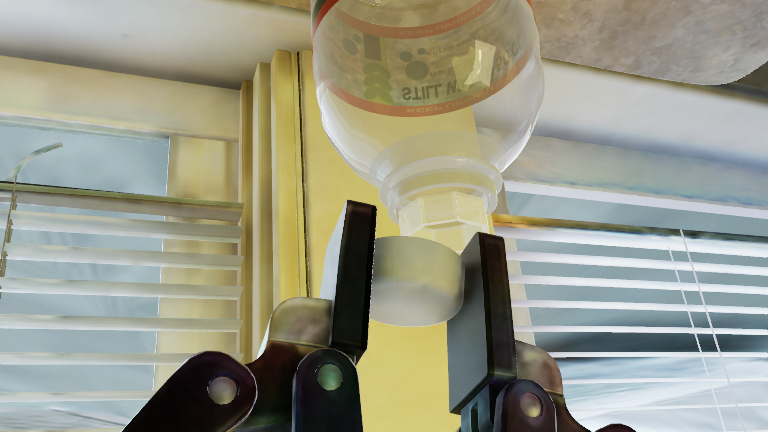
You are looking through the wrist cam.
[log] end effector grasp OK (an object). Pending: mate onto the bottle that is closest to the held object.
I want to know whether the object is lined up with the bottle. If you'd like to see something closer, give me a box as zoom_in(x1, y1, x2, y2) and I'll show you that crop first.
zoom_in(260, 120, 560, 420)
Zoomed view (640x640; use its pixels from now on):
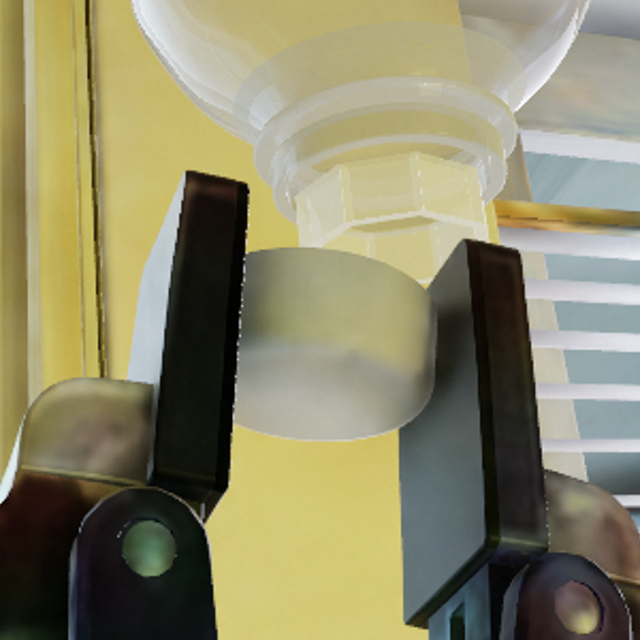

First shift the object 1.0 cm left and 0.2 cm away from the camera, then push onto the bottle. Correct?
No. That move goes the wrong way. Tilt the object's back end 8.2° right and 7.7° away from the camera, pivoting on its leading end. Move the object 1.0 cm right and 0.2 cm away from the camera. Then push it straight on.
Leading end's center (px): (313, 309)
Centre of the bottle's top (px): (397, 252)
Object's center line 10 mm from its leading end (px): (307, 388)
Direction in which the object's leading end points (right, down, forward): [0.09, -0.84, 0.54]
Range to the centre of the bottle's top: 16.6 cm
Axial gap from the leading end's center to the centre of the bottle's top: 0.7 cm
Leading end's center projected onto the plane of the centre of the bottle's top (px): (308, 256)
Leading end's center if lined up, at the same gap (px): (403, 305)
